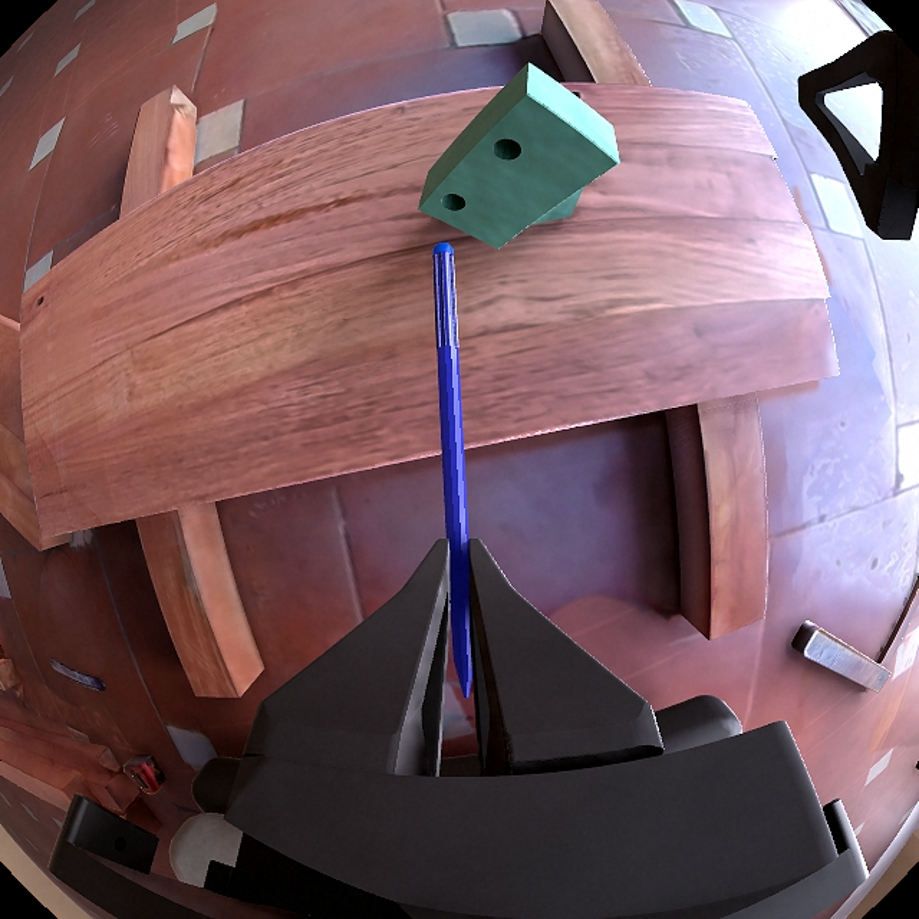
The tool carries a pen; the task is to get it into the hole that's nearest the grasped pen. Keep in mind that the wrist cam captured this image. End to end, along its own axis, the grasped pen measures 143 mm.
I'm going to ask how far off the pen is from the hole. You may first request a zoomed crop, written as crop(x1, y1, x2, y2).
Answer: crop(340, 120, 540, 320)
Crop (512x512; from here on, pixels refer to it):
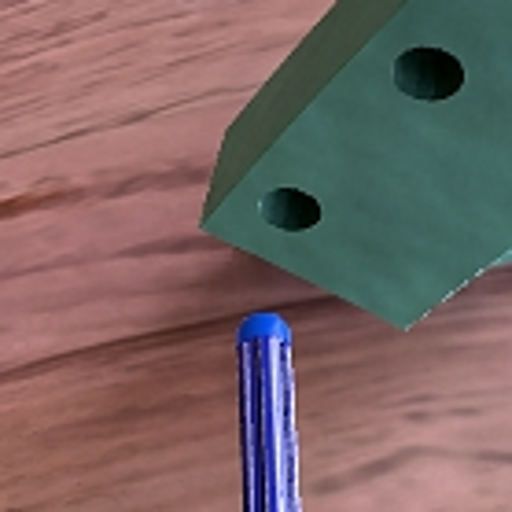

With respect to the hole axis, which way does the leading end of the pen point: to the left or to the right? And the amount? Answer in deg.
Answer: 11 deg left

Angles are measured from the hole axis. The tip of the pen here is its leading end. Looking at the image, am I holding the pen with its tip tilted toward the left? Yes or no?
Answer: Yes

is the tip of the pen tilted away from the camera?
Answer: no

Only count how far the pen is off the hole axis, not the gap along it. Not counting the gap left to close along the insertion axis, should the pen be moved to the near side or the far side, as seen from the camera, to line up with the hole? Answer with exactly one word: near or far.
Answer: far

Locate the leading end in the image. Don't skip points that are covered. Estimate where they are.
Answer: (262, 323)

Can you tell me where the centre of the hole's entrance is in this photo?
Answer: (290, 209)

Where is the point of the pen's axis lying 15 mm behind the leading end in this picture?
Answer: (267, 422)

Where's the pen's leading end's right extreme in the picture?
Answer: (288, 323)

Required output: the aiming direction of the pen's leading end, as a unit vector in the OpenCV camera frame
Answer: [-0.05, -1.00, 0.08]

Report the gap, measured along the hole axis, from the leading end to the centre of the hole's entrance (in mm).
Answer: 29.8

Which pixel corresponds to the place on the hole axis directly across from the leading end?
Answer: (260, 357)

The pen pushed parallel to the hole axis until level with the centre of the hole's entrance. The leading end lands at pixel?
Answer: (293, 174)

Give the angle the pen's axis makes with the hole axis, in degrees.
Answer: 12
